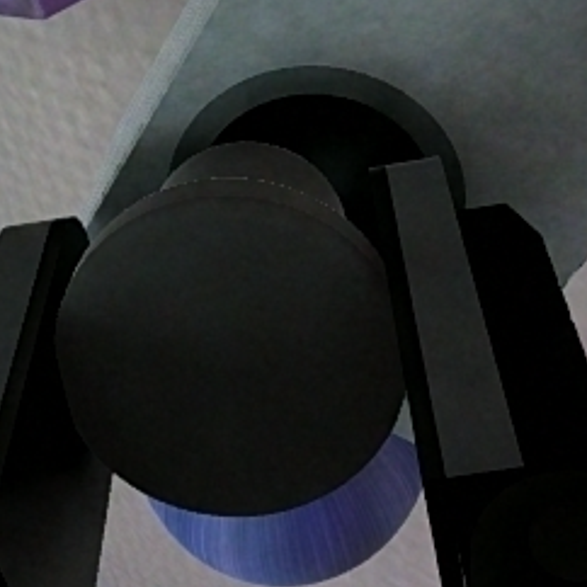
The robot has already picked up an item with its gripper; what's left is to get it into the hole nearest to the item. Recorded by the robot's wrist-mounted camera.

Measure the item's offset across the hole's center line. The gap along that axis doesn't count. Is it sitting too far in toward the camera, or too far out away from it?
Too far out away from it
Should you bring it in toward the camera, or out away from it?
In toward the camera
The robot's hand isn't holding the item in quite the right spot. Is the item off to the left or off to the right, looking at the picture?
It's off to the left.
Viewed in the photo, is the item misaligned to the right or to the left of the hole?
Left
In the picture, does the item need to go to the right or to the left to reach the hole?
It needs to go to the right.
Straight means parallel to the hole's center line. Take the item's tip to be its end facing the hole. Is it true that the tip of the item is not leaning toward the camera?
Yes
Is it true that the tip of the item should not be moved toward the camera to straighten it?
No
